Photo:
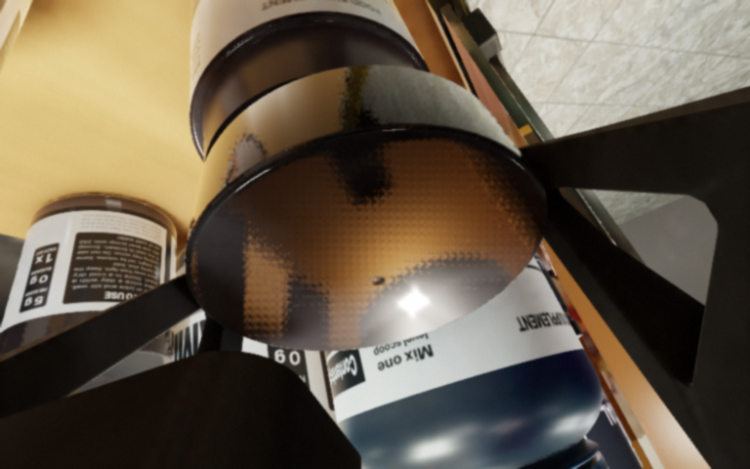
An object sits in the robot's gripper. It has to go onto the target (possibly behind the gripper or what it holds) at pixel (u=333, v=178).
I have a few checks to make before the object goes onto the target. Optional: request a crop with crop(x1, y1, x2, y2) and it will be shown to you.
crop(150, 0, 600, 450)
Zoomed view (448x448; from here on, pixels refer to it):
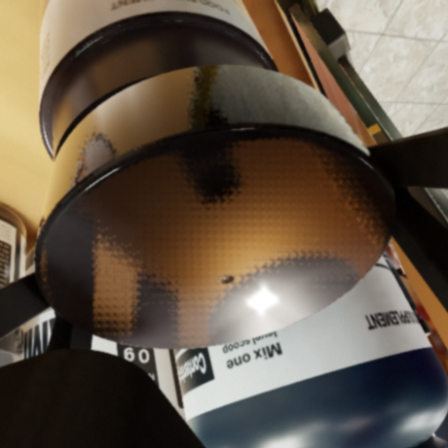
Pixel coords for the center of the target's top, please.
(182, 177)
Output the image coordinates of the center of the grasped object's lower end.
(212, 214)
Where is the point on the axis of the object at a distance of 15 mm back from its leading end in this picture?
(220, 251)
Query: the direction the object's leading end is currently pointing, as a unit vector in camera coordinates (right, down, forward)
[-0.18, -0.75, 0.63]
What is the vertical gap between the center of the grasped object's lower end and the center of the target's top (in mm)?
23
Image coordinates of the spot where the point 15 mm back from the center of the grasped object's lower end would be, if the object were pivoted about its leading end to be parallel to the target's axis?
(224, 255)
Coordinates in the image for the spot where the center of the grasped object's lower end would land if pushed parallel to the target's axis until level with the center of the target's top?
(196, 160)
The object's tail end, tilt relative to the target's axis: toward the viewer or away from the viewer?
toward
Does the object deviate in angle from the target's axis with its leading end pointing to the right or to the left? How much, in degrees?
3° right
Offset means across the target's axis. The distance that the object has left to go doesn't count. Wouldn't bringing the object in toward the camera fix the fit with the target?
No
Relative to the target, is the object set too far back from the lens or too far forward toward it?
Too far forward toward the lens, 7 mm.
